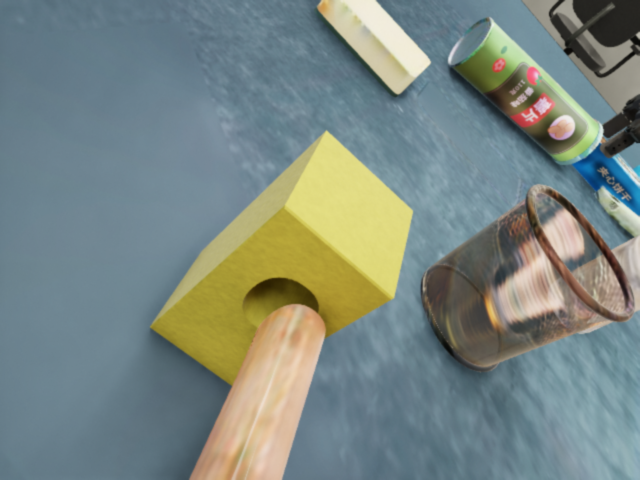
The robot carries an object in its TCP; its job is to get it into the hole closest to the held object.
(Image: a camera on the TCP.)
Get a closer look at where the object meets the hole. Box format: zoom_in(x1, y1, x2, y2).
zoom_in(150, 110, 520, 480)
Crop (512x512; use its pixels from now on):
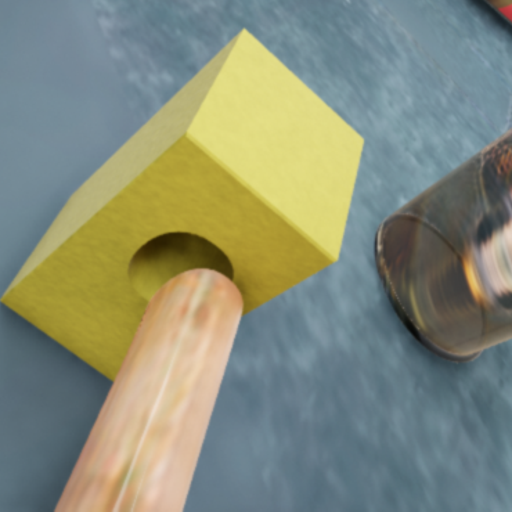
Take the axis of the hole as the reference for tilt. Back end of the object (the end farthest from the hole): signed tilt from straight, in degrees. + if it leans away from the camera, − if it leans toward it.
-13°
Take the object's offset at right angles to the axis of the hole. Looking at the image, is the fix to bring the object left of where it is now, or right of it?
The fix is to bring it left.
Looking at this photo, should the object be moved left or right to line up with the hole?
It should be moved left.
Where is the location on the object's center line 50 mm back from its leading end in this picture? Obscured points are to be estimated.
(138, 459)
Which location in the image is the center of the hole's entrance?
(179, 274)
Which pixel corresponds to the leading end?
(194, 307)
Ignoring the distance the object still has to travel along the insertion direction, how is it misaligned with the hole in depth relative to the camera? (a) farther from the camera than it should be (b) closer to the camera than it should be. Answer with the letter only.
a
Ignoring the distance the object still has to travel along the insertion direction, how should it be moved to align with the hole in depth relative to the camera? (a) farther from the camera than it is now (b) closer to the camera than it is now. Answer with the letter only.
b
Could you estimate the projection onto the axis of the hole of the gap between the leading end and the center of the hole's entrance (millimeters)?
4 mm
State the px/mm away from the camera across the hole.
2.5
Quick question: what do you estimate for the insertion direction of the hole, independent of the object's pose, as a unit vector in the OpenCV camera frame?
[0.26, -0.61, 0.75]
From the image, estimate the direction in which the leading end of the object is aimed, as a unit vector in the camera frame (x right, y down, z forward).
[0.17, -0.45, 0.88]
